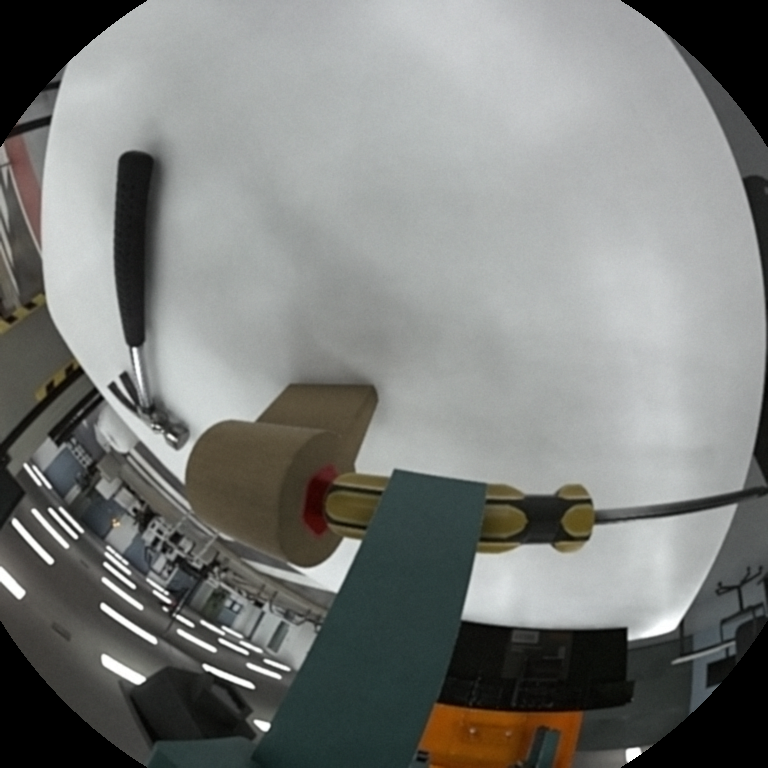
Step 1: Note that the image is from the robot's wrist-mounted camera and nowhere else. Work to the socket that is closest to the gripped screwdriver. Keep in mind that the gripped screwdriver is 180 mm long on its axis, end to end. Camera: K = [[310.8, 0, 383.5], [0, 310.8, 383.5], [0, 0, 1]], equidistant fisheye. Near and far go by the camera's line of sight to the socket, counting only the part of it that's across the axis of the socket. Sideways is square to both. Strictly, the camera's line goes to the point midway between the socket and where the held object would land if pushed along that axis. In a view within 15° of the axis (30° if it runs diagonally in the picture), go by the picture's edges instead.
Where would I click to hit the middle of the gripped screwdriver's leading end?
[327, 501]

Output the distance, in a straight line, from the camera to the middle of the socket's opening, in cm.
11.0 cm

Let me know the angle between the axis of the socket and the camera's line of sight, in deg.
59.0

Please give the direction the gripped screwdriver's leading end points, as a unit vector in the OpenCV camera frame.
[-0.97, -0.03, 0.25]

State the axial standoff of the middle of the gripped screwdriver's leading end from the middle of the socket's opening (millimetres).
5.6

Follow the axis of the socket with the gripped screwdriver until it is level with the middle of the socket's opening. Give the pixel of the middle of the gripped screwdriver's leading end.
[312, 498]

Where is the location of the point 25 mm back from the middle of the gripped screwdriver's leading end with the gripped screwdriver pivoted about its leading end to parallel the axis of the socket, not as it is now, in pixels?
[402, 515]

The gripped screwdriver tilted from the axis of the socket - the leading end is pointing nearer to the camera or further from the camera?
nearer

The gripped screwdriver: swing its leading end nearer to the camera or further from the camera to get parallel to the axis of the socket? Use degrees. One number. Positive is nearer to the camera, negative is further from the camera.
-7.7

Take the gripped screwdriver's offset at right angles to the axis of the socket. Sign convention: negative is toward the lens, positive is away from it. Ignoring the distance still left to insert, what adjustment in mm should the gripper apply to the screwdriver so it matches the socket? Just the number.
7.6

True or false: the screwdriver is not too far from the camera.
True

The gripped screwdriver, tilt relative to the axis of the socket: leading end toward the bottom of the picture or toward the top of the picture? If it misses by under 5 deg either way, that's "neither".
neither

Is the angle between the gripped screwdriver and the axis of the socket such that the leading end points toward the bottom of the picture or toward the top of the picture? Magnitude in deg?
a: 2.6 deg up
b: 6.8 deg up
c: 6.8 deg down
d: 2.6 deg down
d
